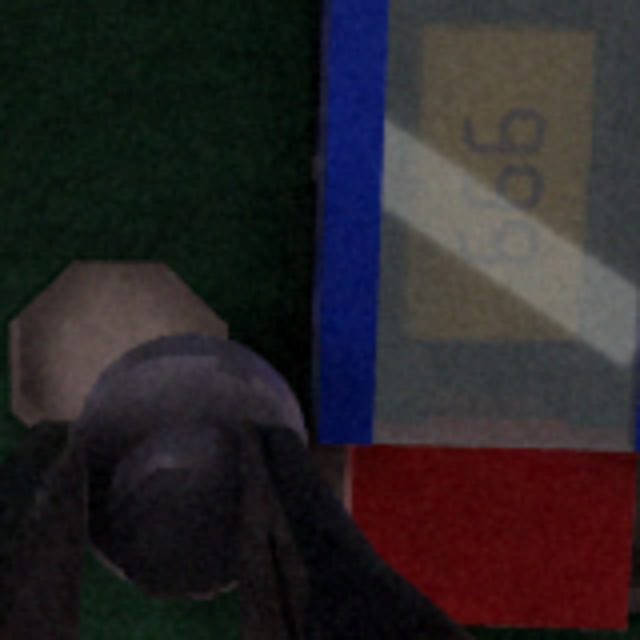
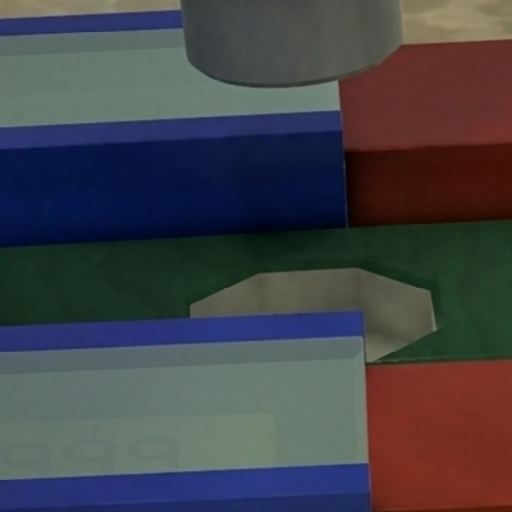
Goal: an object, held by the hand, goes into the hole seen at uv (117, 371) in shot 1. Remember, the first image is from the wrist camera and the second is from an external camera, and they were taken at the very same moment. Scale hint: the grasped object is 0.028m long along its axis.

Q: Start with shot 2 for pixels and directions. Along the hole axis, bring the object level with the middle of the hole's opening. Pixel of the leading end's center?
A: (307, 274)

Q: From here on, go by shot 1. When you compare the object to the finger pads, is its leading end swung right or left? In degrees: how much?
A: 0°

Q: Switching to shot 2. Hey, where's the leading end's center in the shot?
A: (296, 51)

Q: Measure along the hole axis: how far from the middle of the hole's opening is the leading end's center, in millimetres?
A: 29 mm

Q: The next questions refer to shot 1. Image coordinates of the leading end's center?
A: (190, 444)

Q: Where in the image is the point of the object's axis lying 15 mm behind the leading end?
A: (186, 486)

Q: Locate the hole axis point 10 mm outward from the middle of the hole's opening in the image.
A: (110, 393)

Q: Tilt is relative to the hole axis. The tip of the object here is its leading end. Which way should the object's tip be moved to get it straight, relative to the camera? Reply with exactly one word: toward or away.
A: toward

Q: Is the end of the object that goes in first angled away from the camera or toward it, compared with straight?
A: away

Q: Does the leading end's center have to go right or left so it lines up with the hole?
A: left

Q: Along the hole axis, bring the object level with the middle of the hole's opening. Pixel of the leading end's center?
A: (200, 371)

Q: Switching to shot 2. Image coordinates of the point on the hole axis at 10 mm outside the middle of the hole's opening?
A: (308, 234)

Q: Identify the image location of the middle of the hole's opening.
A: (312, 311)

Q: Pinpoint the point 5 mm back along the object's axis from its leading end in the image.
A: (292, 11)

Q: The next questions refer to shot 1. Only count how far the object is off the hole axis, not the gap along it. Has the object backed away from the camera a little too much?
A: No

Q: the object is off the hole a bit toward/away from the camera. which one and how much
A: toward, 3 mm

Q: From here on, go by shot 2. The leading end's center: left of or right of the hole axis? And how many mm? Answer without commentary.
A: 0 mm

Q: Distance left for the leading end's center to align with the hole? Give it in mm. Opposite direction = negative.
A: 0
